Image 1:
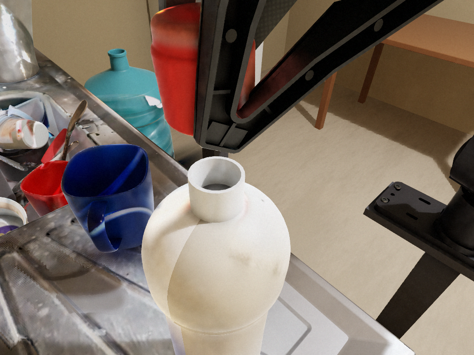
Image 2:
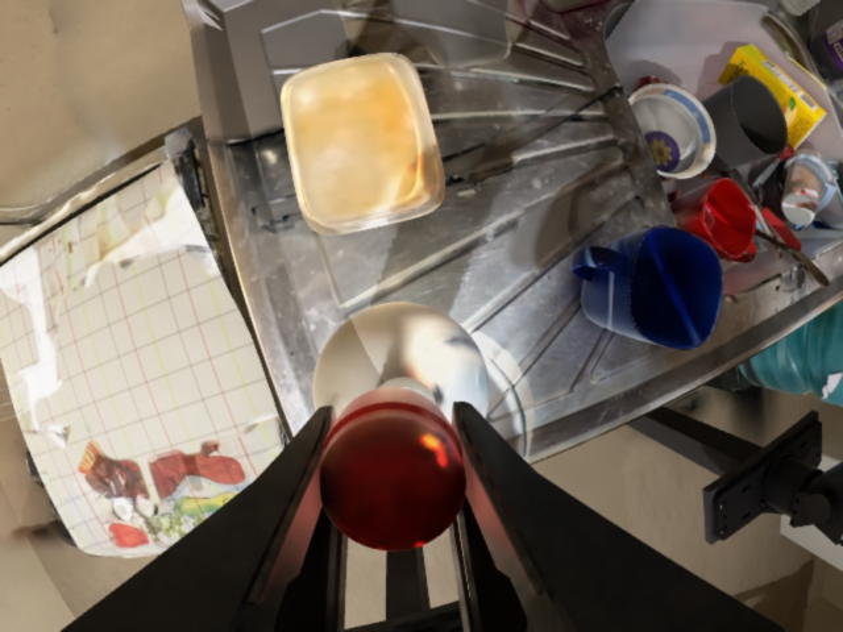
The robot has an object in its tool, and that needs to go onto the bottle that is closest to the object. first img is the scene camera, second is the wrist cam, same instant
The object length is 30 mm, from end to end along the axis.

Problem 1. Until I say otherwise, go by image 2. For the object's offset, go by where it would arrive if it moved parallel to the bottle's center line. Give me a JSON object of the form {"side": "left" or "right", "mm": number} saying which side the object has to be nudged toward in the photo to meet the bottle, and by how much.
{"side": "right", "mm": 3.3}

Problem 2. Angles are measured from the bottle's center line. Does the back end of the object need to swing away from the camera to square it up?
Yes

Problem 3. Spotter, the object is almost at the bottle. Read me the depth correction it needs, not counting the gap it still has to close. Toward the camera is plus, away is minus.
-3.3 mm

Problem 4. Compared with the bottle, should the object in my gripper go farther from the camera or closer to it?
It should go farther from the camera.
